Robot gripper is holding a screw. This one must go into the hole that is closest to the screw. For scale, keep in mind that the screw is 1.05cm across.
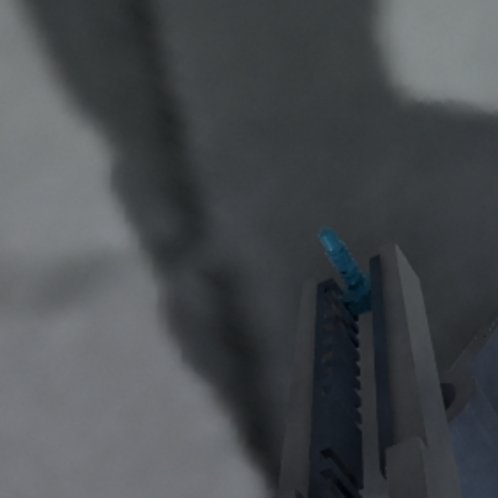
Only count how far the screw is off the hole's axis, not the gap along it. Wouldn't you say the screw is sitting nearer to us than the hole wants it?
No
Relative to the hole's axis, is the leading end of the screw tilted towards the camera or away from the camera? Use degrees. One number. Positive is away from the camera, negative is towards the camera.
1
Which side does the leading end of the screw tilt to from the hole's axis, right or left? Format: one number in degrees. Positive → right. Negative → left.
0
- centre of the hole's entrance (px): (433, 401)
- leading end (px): (369, 303)
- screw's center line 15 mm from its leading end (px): (335, 248)
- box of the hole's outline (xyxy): [411, 382, 456, 421]
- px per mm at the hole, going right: 4.6
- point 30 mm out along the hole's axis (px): (365, 293)
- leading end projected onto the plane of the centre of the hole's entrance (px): (425, 391)
